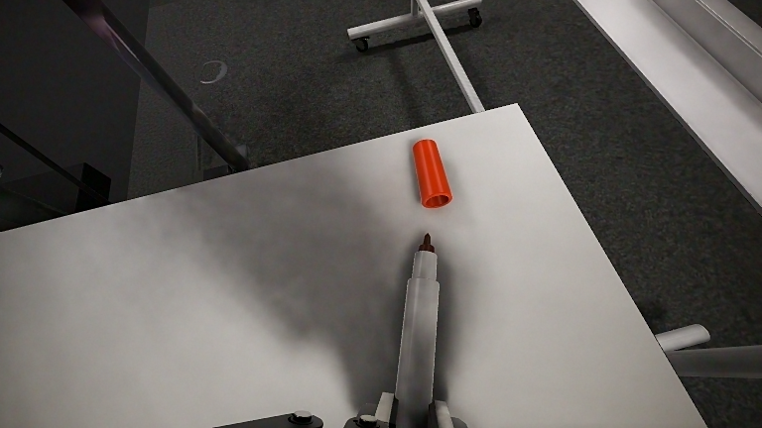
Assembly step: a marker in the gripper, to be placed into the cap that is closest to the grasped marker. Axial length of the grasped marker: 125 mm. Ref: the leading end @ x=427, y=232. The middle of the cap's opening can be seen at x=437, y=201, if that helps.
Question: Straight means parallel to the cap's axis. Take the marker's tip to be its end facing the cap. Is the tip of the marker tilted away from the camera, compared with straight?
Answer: Yes
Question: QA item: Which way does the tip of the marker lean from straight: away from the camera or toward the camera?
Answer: The tip leans 5° away from the camera.
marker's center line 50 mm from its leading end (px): x=418, y=334
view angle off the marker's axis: 65°
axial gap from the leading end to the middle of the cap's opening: 15.4 mm
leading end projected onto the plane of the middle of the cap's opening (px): x=422, y=206
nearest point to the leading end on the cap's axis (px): x=443, y=228
